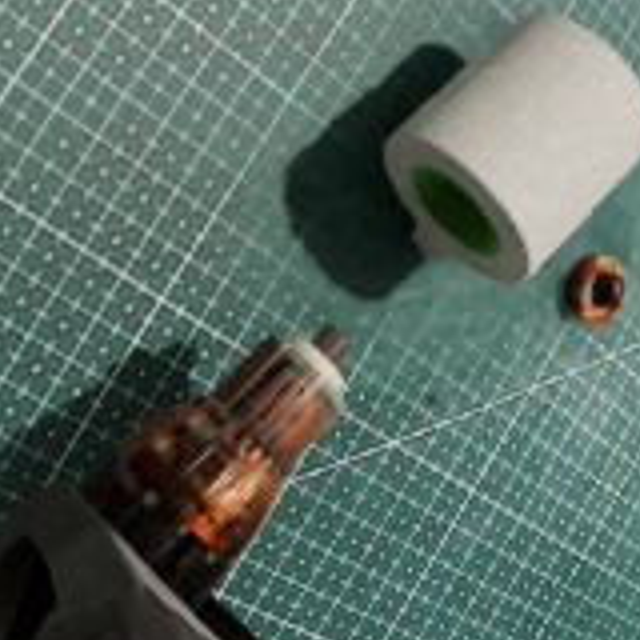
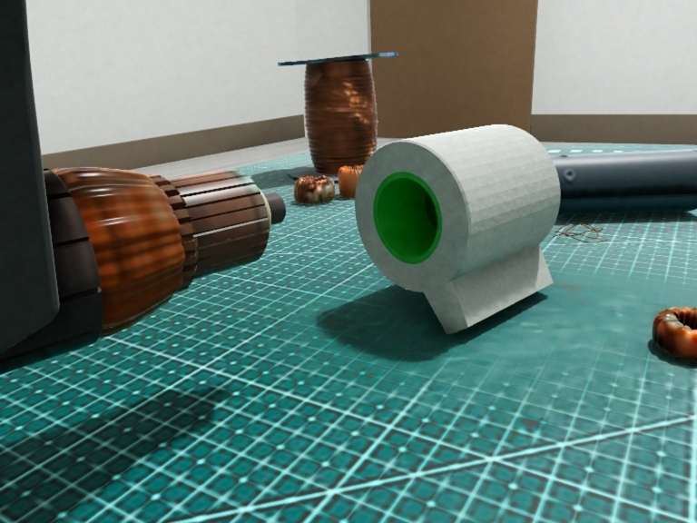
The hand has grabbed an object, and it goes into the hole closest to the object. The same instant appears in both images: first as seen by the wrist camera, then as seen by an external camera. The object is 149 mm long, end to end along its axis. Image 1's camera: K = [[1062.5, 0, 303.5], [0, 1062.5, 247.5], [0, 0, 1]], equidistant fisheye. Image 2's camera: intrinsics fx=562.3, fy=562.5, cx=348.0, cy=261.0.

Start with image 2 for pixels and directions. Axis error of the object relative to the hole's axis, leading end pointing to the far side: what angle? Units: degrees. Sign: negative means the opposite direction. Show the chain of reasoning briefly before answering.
Leading end at (277, 207)
30 mm back along its center line: (143, 239)
If it were straight, that would be at (140, 238)
The difference has a component of 1.8 px to the near side
At about 1.98 px/mm, that's 1.8 / 1.98 = 0.9 mm
Its back end leans asin(0.9 / 30) = 2° that way, so its leading end points to the far side
So: 2
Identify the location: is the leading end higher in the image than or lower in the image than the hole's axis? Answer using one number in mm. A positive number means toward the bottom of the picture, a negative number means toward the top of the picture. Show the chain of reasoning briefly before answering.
Leading end at (277, 207), hole at (406, 218)
Gap along the axis ≈ 36.4 mm
Pushed straight in, it lands at (395, 180)
Its miss has a component of 39.7 px toward the top of the picture
Scale that way ≈ 3.95 px/mm
Offset = 39.7 / 3.95 = 10.1 mm
So: -10.1
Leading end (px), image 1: (341, 335)
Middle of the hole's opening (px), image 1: (454, 211)
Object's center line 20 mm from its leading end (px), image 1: (264, 414)
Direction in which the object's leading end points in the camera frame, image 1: [0.69, -0.68, 0.24]
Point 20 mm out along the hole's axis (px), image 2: (347, 235)
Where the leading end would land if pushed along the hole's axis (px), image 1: (474, 204)
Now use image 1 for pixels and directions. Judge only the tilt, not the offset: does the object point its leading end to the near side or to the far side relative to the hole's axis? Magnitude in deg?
Near side, 1°
